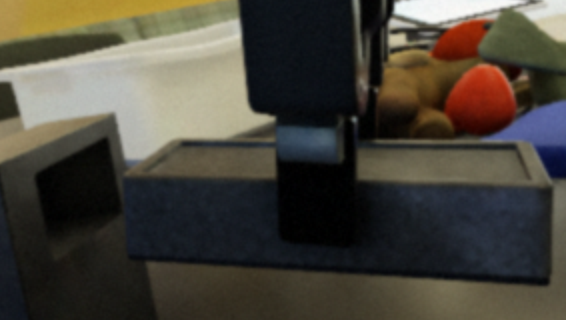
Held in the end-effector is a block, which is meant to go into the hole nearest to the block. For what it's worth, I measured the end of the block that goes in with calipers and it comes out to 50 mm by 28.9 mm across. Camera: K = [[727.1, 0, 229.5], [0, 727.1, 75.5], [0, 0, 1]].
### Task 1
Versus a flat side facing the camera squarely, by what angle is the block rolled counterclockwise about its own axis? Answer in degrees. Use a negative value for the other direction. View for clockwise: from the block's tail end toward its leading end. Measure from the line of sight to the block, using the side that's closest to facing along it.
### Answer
+18
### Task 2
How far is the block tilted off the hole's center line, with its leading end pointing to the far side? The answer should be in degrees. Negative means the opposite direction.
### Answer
-4
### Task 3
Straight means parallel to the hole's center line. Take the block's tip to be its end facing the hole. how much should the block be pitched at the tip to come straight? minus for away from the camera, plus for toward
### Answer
-4°
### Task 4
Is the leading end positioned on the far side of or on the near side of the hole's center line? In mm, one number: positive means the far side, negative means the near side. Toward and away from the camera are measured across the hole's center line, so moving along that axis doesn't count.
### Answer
+1.2
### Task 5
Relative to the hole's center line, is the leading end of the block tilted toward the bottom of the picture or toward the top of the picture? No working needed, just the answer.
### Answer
up
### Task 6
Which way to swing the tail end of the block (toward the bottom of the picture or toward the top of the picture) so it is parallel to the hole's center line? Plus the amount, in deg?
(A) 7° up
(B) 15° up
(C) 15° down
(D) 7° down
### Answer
A
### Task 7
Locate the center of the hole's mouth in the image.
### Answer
[82, 194]
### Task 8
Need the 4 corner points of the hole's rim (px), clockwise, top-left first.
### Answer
[33, 172], [107, 136], [123, 212], [53, 263]
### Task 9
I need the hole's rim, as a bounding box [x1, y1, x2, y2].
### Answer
[33, 136, 123, 263]
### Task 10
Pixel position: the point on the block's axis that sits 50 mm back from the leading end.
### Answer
[292, 199]
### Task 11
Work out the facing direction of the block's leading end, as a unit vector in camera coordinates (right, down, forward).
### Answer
[-0.96, 0.01, 0.27]
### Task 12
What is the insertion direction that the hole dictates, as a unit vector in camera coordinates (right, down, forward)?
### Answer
[-0.93, 0.15, 0.32]
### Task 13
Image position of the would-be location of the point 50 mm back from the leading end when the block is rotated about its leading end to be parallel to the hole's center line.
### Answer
[288, 179]
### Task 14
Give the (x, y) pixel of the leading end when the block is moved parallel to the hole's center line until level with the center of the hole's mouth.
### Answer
[85, 201]
